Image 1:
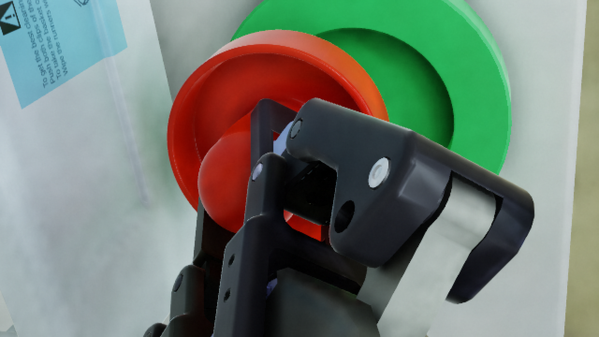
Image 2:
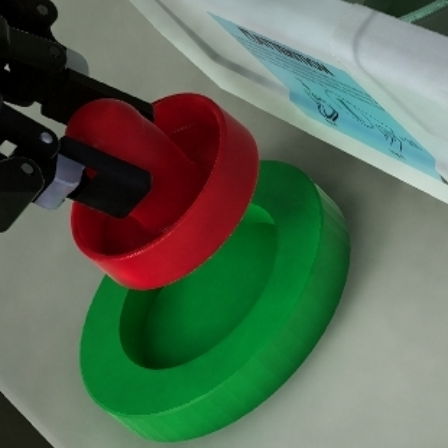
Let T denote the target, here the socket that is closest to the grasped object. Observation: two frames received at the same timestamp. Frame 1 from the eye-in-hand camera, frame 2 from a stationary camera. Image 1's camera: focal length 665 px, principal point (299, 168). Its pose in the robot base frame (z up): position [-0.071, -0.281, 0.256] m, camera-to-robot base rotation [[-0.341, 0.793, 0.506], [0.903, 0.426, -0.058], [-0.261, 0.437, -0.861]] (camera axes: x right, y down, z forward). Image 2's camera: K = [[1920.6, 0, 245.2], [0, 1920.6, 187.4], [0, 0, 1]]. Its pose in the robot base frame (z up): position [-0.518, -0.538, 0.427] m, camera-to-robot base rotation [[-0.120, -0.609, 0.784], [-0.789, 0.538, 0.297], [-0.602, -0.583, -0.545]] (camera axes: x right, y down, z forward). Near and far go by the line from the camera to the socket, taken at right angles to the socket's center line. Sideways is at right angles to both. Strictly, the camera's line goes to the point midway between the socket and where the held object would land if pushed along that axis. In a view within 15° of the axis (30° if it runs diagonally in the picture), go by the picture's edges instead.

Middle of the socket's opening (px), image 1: (355, 123)
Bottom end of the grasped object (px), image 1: (285, 134)
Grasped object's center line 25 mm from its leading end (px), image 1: (266, 160)
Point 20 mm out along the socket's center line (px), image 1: (345, 143)
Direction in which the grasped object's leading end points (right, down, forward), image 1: [0.23, -0.39, 0.89]
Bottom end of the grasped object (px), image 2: (180, 204)
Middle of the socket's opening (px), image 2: (196, 283)
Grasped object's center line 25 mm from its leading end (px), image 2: (138, 168)
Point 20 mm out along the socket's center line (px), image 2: (164, 254)
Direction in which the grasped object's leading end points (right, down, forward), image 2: [0.60, 0.53, 0.60]
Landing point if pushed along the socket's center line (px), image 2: (238, 258)
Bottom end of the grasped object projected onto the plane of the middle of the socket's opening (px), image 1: (310, 99)
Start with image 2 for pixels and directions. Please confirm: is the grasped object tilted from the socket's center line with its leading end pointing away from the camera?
Yes
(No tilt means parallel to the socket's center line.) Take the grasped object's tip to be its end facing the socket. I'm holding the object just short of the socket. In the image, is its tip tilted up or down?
Up
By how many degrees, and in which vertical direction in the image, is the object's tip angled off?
2° up
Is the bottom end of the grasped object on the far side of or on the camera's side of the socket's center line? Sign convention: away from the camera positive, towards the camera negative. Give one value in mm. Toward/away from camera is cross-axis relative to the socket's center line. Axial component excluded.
-9
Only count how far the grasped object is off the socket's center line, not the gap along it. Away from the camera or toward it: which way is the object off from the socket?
toward
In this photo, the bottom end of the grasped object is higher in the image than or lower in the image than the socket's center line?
Higher
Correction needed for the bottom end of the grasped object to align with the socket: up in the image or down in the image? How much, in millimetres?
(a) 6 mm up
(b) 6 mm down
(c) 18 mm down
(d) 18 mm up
c
